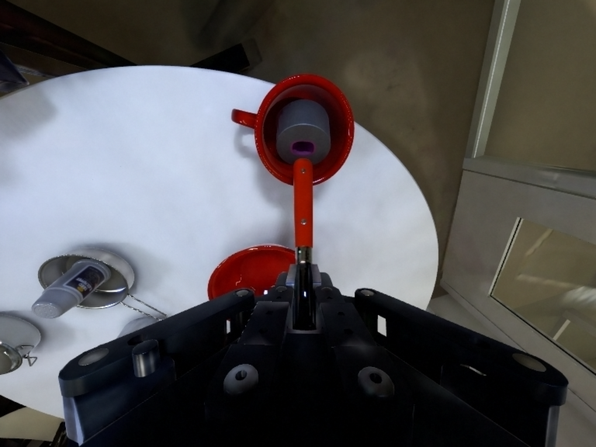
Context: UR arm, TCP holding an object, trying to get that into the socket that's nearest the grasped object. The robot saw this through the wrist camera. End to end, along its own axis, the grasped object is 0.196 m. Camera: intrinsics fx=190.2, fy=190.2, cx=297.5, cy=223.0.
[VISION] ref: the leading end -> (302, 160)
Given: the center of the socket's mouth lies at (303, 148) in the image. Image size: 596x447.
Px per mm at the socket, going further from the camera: 0.8
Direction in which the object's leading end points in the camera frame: [0.00, -0.91, 0.42]
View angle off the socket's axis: 44.1°
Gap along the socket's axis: 12 mm
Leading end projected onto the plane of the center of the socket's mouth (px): (302, 150)
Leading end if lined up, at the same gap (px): (303, 157)
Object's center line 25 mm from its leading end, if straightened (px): (302, 181)

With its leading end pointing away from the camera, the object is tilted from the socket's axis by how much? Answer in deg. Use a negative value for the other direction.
0.2
